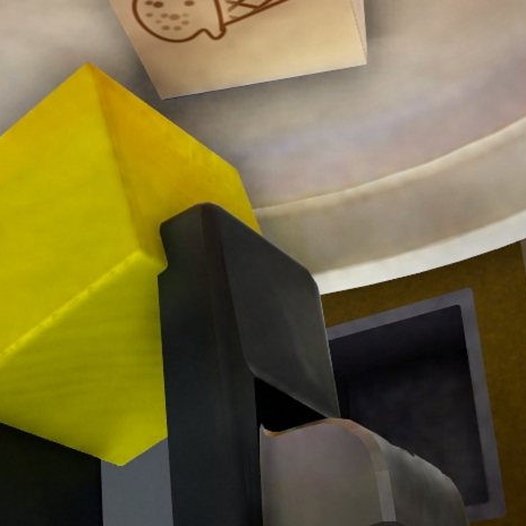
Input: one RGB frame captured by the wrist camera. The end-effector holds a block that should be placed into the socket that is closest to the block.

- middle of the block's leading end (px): (181, 313)
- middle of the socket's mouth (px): (382, 418)
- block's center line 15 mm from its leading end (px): (105, 272)
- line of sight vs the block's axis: 45°
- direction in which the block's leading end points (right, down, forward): [0.63, 0.41, 0.67]
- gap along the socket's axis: 50.2 mm
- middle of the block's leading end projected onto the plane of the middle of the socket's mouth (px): (372, 411)
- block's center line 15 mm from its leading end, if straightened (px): (105, 273)
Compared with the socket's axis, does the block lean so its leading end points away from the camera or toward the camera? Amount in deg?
0°
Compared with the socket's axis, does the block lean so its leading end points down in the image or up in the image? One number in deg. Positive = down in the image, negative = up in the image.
+1
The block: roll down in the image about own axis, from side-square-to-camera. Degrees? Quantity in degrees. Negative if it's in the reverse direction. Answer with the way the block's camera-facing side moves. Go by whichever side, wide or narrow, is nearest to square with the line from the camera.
+36
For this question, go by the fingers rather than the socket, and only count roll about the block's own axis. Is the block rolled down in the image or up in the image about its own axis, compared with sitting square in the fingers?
up
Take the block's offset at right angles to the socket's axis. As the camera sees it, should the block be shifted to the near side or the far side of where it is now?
the near side
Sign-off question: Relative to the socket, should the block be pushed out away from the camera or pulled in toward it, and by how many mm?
In toward the camera, 2.2 mm
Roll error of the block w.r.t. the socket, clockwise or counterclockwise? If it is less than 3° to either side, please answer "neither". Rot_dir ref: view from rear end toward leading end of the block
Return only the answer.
counterclockwise
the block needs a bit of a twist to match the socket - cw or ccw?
cw
